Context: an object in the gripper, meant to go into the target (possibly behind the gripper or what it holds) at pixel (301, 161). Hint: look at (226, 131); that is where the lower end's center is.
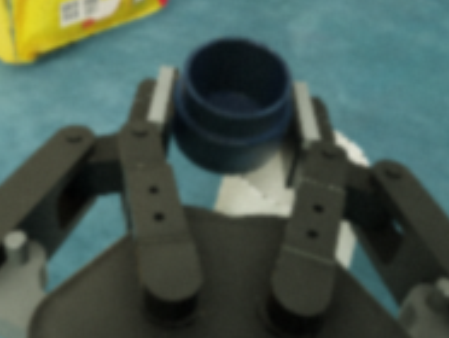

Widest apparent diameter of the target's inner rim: 138 px
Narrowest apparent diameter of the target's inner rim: 86 px
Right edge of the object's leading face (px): (280, 144)
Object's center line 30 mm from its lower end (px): (237, 76)
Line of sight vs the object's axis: 37°
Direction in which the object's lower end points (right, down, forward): [-0.07, 0.58, 0.81]
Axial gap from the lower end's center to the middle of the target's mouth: 9 mm
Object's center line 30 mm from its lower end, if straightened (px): (237, 62)
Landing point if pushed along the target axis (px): (224, 148)

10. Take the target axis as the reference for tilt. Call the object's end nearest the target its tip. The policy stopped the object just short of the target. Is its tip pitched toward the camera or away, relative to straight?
Its tip is pitched away from the camera.

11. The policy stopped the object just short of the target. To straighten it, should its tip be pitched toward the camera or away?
Its tip should be pitched toward the camera.

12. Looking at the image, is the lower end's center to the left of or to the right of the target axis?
Left

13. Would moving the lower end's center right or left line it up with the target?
Right

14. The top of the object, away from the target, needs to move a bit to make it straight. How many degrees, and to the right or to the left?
3° to the left

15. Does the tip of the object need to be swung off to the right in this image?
Yes.
